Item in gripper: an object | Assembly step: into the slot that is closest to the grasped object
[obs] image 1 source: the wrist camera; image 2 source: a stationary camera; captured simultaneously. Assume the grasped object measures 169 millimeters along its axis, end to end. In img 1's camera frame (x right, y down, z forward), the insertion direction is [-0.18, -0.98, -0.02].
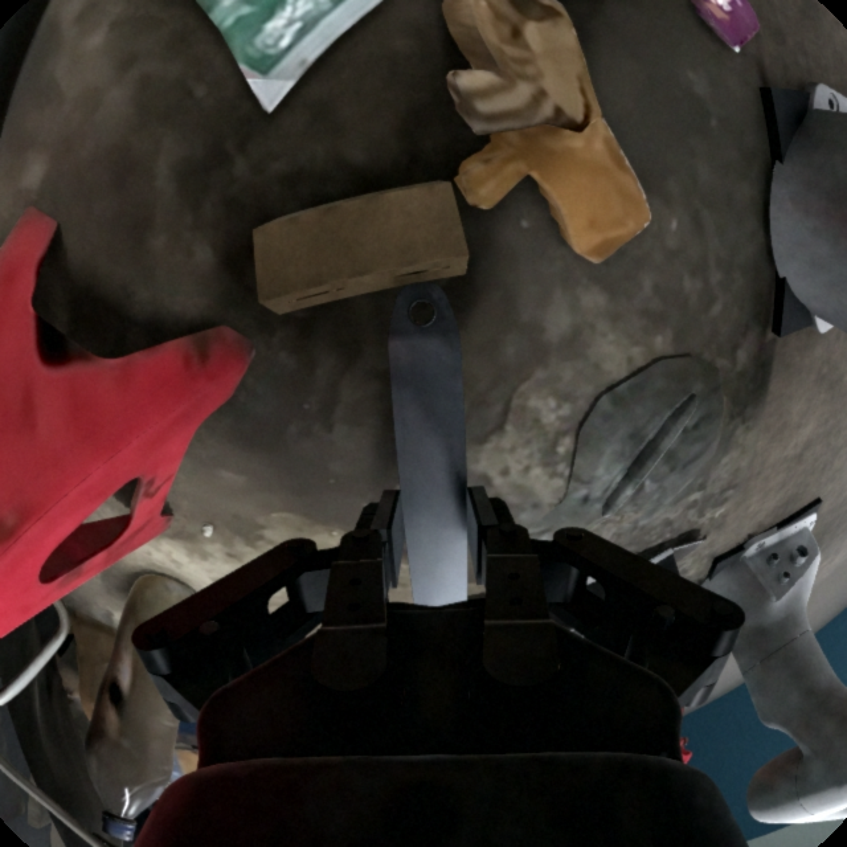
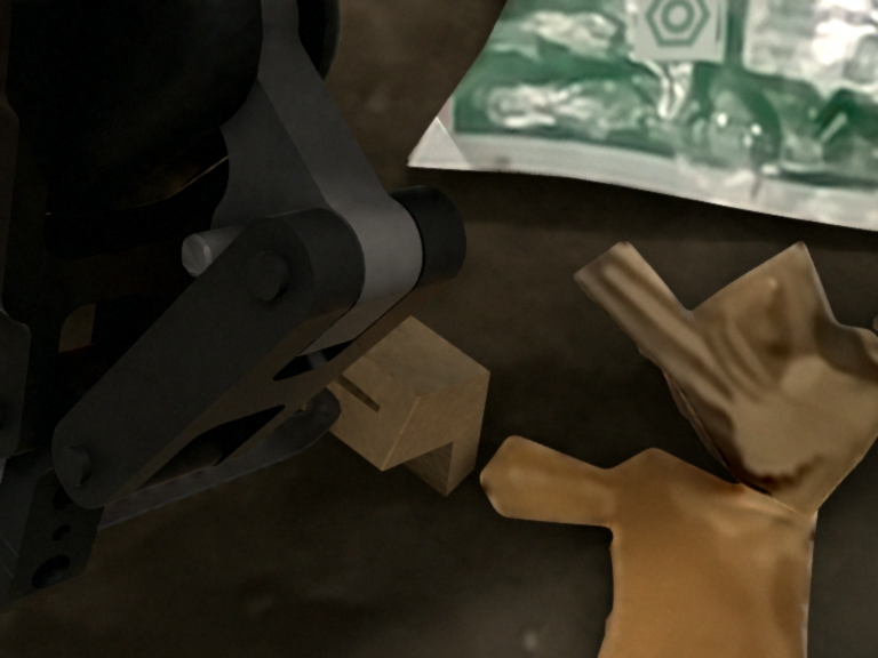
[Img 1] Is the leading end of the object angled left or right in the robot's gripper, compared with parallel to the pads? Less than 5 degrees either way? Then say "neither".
neither
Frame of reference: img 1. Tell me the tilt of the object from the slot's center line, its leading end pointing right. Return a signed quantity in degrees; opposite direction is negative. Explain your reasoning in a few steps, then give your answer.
Leading end at (420, 282)
50 mm back along its center line: (429, 420)
If it were straight, that would be at (446, 420)
The difference has a component of 17.6 px left
At about 2.83 px/mm, that's 17.6 / 2.83 = 6.2 mm
Its rear end leans asin(6.2 / 50) = 7° that way, so its leading end points right
=> 7
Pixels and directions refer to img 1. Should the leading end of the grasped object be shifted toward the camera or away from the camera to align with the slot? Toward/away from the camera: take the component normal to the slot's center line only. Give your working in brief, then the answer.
Img 1: leading end at (420, 282), slot at (418, 272)
Img 2: leading end at (325, 388), slot at (337, 377)
Let g be the gap along the axis, d the offset away from img 1's camera, and s the offset to the right in img 1
s ≈ 0.0 mm
In img 1 it looks 3.6 mm out along the axis: 0.94 g + 0.35 d = 3.6
In img 2 it looks 1.3 mm across the axis (down is positive): 0.67 d + 0.74 s = 1.3
Solving: g = 3.1 mm, d = 1.9 mm
=> toward
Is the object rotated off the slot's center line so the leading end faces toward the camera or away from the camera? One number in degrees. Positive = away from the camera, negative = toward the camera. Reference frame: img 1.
-10
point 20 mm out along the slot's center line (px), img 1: (428, 325)
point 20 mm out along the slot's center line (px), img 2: (281, 394)
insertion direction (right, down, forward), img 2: [0.49, -0.14, 0.86]
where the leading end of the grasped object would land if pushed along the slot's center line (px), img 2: (334, 385)
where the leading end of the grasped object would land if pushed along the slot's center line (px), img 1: (418, 274)
